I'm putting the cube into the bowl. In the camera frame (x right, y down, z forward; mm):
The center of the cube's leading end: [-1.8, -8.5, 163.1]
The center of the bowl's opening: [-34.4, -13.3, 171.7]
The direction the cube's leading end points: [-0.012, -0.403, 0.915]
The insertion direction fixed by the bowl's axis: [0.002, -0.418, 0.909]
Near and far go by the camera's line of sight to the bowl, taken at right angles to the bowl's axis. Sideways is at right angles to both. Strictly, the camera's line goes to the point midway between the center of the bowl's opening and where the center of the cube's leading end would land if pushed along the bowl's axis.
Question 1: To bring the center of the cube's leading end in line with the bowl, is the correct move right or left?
left

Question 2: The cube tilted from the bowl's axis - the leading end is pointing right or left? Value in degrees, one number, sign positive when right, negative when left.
-1

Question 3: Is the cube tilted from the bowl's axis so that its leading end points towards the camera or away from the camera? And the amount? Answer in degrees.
away, 1°
